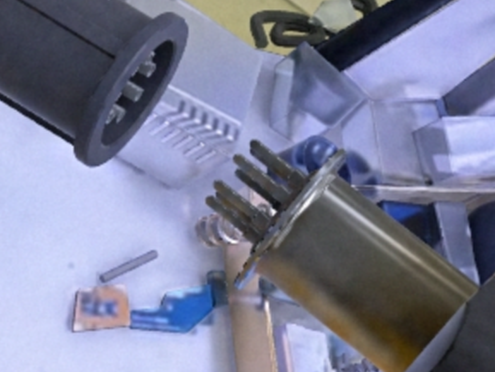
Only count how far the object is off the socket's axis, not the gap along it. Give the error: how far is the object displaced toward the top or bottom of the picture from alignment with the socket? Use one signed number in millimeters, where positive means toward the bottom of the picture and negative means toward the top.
+2.8 mm
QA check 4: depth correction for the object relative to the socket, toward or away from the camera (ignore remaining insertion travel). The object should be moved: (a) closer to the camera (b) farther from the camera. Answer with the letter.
b
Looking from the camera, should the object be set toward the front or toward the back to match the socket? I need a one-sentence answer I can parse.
It should be set toward the back.
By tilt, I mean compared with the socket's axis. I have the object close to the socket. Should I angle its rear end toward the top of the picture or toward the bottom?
Top
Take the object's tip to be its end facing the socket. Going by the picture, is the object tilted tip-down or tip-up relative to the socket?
tip-up
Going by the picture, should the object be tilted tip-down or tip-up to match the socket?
tip-down
